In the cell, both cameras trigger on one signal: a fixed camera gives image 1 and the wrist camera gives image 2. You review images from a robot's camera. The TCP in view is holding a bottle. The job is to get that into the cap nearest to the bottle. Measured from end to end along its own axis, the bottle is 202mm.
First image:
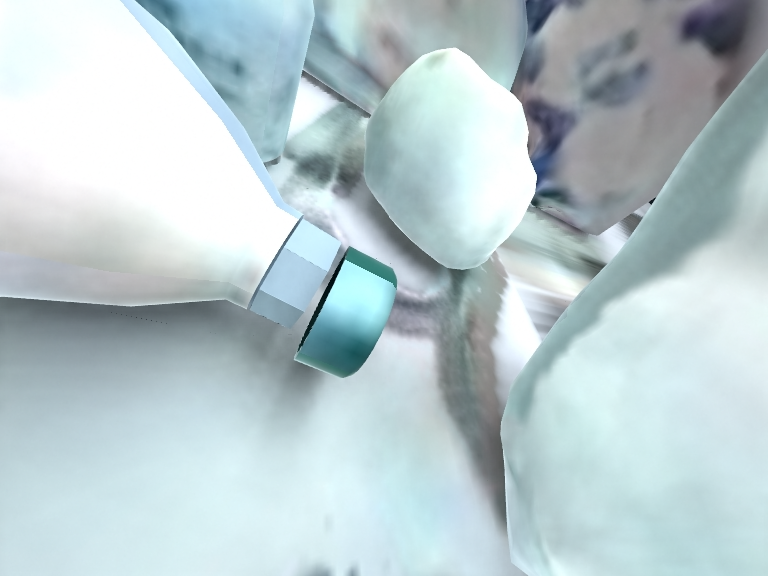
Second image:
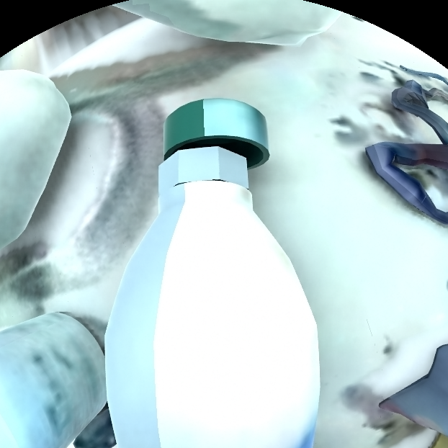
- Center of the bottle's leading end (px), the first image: (315, 282)
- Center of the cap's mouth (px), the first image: (322, 300)
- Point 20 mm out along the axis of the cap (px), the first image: (251, 268)
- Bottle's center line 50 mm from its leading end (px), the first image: (118, 175)
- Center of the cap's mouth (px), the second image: (216, 157)
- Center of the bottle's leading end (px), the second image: (203, 167)
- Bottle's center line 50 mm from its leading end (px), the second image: (210, 316)
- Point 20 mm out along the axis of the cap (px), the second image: (219, 212)
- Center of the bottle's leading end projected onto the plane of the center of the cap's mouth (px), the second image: (203, 157)
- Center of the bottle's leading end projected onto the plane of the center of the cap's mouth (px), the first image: (327, 288)

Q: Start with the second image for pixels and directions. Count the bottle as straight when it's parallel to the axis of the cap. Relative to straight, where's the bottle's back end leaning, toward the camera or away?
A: It's leaning toward the camera.

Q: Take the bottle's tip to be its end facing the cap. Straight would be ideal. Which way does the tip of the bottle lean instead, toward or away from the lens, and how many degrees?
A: Away from the lens, 6°

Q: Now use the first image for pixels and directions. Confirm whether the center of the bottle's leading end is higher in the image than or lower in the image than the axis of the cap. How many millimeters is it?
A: Higher, 3.9 mm

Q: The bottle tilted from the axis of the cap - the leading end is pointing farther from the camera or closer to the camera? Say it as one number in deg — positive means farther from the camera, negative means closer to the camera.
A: +6
